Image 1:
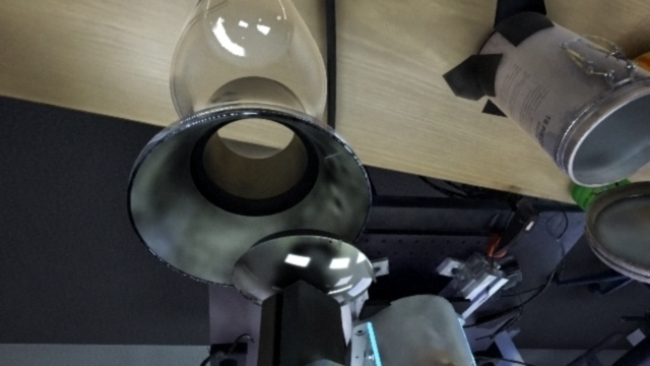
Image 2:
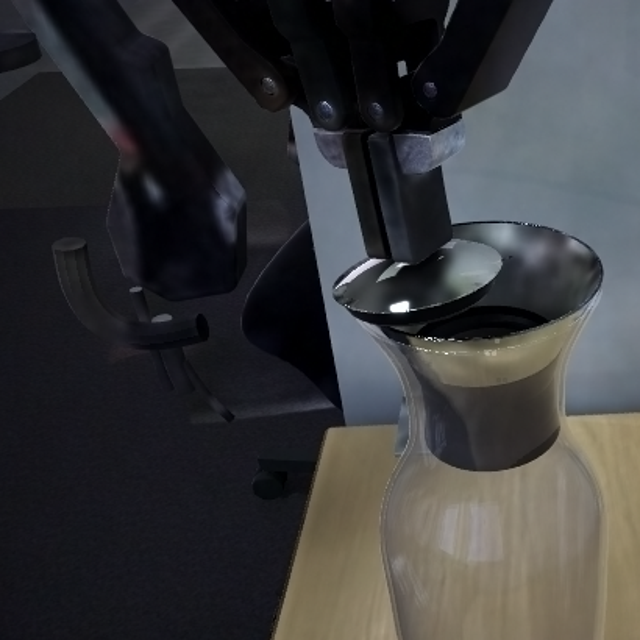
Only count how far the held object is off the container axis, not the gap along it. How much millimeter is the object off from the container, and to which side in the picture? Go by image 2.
18 mm to the left
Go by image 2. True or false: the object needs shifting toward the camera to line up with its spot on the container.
False
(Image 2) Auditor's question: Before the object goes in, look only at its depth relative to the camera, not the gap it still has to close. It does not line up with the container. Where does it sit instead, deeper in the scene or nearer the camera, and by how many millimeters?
Nearer the camera, 20 mm
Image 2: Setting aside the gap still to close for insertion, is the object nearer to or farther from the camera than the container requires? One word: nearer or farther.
nearer
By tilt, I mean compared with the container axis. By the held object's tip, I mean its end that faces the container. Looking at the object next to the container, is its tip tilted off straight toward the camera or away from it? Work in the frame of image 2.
Its tip is tilted off toward the camera.
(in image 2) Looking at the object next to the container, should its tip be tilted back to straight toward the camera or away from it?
Its tip should be tilted back away from the camera.
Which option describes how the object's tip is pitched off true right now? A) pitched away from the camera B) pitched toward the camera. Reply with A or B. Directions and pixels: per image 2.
B
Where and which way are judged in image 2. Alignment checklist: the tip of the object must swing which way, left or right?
left
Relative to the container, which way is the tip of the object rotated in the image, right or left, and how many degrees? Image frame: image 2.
Right, 6 degrees
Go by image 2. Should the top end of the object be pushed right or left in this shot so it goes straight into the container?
Right.
